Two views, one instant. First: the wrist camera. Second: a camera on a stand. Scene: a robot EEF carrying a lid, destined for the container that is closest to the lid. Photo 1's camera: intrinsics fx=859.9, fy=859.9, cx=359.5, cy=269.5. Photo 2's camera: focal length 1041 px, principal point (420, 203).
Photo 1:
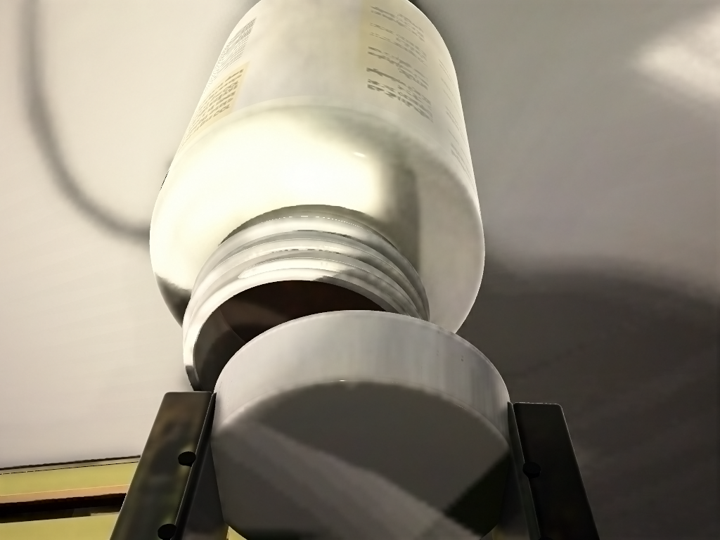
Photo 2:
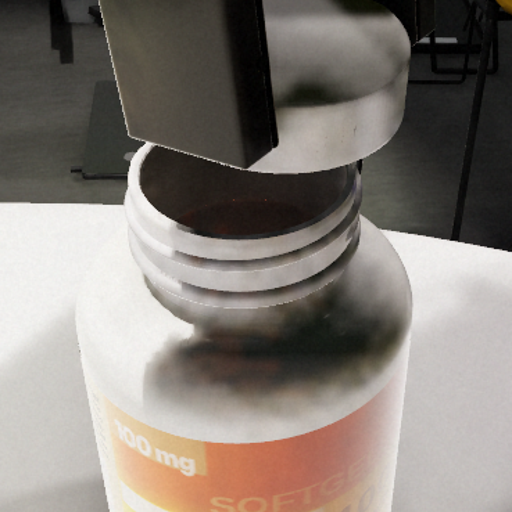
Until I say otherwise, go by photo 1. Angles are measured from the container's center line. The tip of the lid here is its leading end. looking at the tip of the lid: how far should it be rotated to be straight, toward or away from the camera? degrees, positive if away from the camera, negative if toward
+4°
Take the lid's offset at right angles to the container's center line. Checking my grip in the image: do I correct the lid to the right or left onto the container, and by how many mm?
Left, 8.5 mm
